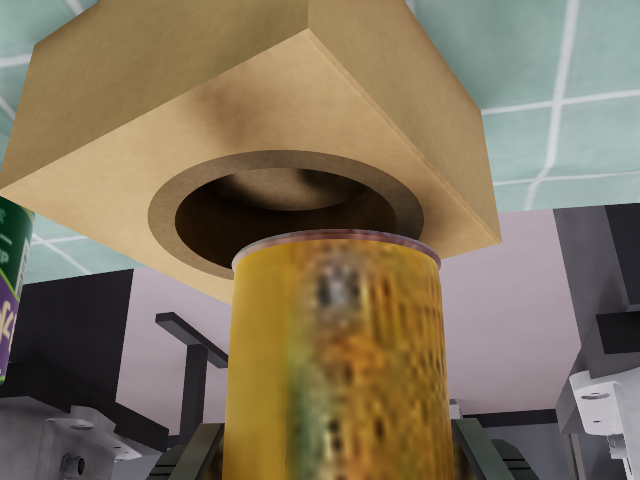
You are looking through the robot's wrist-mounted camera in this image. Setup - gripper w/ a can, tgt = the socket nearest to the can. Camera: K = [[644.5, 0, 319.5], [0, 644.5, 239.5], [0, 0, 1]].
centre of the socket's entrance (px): (287, 230)
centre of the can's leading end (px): (336, 264)
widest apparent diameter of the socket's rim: 223 px
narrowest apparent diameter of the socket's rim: 109 px
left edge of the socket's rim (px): (176, 231)
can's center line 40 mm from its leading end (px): (337, 436)
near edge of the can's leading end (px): (340, 227)
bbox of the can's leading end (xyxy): [231, 227, 441, 292]
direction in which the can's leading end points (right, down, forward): [0.00, -0.94, 0.34]
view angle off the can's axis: 72 degrees
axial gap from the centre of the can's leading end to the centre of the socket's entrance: 7.8 mm
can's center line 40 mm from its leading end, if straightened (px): (340, 433)
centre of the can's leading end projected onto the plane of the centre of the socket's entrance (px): (335, 236)

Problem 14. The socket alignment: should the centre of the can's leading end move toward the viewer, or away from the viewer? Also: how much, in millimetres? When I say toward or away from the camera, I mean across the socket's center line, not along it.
toward, 3.1 mm

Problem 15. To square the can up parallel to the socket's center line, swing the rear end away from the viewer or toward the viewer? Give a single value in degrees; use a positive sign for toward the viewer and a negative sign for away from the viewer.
8

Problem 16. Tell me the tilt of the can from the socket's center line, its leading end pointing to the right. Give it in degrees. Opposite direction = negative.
1

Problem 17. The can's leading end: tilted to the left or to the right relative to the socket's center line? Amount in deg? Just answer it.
right, 1 degree
